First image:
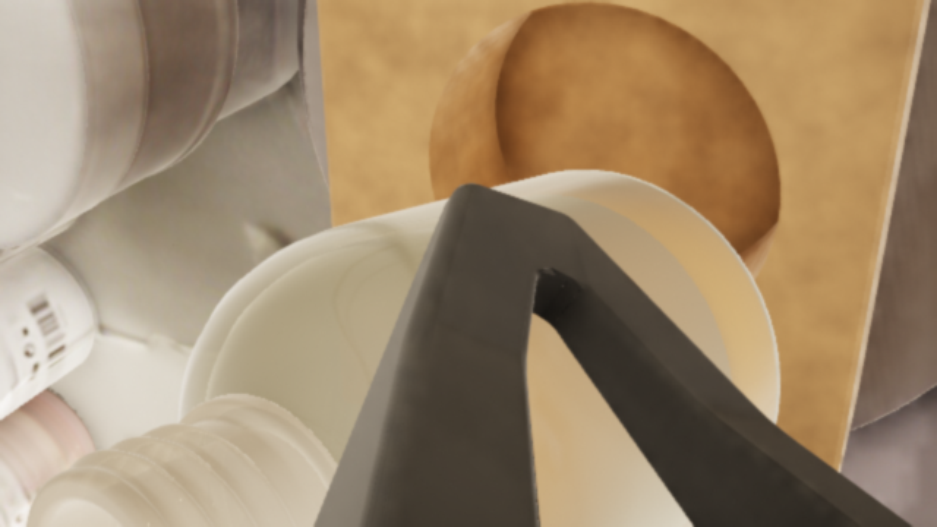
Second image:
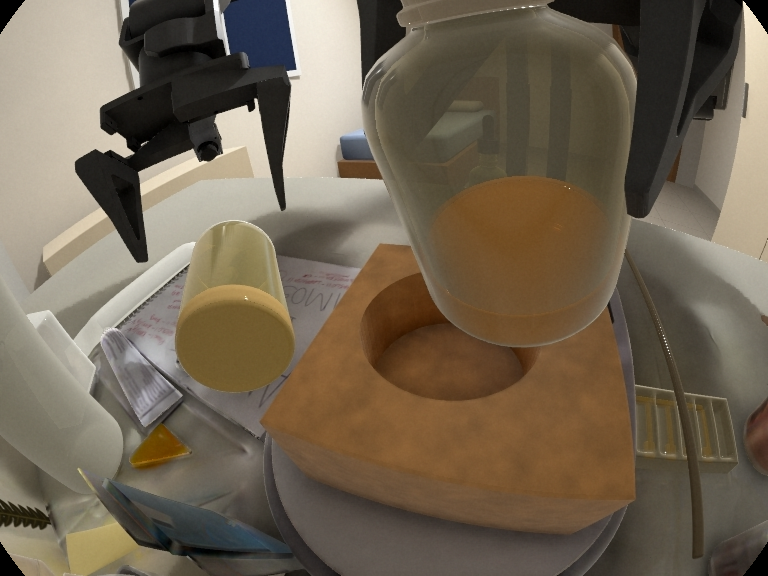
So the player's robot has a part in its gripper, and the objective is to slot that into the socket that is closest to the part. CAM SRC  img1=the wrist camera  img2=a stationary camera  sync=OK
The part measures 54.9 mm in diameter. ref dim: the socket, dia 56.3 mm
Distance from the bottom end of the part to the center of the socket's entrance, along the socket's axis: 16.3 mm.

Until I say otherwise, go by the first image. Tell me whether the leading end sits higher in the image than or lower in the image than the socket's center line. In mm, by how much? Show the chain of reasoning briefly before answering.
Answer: Leading end at x=609, y=351, socket at x=593, y=185
Gap along the axis ≈ 16.3 mm
Pushed straight in, it lands at x=640, y=302
Its miss has a component of 107.4 px toward the bottom of the picture
Scale that way ≈ 5.75 px/mm
Offset = 107.4 / 5.75 = 18.7 mm
Final answer: 18.7 mm lower
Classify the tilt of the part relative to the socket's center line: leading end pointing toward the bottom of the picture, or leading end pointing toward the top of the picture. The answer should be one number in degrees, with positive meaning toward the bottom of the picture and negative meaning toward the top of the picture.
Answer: 10
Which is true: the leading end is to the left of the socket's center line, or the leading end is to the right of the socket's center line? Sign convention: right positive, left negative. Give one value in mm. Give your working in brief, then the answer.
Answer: Leading end at x=609, y=351, socket at x=593, y=185
Gap along the axis ≈ 16.3 mm
Pushed straight in, it lands at x=640, y=302
Its miss has a component of 55.2 px right
Scale that way ≈ 6.24 px/mm
Offset = 55.2 / 6.24 = 8.8 mm
Final answer: 8.8
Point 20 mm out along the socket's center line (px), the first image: x=548, y=235
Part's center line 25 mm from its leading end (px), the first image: x=511, y=401
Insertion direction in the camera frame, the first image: [0.40, -0.41, 0.82]
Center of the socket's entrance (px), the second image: x=452, y=321
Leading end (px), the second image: x=521, y=267
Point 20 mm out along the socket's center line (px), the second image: x=453, y=265
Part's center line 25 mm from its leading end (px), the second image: x=515, y=194
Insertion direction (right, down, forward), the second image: [0.11, 0.79, 0.60]
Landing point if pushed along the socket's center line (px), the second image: x=514, y=310
